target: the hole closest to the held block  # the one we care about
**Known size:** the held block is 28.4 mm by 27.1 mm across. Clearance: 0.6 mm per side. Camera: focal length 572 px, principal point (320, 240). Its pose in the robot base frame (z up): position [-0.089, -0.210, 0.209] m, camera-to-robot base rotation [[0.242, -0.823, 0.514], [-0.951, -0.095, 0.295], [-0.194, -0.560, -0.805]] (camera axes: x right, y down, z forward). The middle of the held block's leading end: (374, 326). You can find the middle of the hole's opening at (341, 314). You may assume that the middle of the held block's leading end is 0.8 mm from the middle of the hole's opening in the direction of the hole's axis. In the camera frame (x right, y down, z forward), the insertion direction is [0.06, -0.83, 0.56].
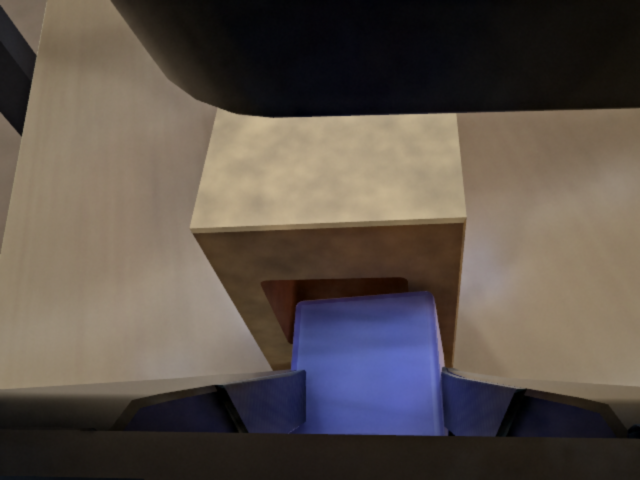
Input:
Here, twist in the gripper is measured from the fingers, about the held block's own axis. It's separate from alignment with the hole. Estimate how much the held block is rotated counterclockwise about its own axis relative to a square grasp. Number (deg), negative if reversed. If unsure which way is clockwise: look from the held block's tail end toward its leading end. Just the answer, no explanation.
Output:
9

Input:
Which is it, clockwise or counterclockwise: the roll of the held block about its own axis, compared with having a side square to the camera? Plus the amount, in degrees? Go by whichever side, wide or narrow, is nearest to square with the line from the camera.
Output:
counterclockwise, 9 degrees

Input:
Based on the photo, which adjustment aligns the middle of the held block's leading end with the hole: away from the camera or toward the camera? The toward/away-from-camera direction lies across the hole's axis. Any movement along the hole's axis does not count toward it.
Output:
toward

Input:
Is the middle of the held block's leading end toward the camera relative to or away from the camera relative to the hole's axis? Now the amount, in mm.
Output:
away, 3.3 mm

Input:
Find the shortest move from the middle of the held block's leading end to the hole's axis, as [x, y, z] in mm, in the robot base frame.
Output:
[-1.2, 6.2, 4.3]

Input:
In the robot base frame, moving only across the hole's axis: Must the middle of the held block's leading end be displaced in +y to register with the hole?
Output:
yes

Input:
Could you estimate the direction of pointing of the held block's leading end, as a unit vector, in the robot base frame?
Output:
[0.98, 0.20, -0.02]

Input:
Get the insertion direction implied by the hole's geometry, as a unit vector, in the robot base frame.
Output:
[0.98, 0.18, 0.00]

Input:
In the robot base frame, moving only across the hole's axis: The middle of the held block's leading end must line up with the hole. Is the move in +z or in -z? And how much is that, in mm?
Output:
+z, 4.3 mm

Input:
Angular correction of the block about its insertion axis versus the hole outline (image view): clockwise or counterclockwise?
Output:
clockwise

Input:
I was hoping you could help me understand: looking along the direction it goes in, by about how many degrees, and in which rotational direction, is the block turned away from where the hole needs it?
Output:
5° counterclockwise

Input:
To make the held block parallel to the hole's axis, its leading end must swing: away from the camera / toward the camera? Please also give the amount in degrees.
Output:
toward, 1 degree

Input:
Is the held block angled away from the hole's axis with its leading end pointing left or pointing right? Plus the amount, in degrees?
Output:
left, 1 degree

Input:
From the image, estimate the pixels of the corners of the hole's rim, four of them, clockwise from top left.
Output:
(258, 280), (407, 276), (411, 343), (289, 344)

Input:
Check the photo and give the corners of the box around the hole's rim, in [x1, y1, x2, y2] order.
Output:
[258, 276, 411, 344]

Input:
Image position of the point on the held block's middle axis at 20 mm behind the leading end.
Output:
(374, 420)

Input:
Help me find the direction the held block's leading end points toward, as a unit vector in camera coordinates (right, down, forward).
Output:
[0.05, -0.81, 0.58]

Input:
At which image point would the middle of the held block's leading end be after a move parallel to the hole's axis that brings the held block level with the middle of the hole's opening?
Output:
(374, 323)
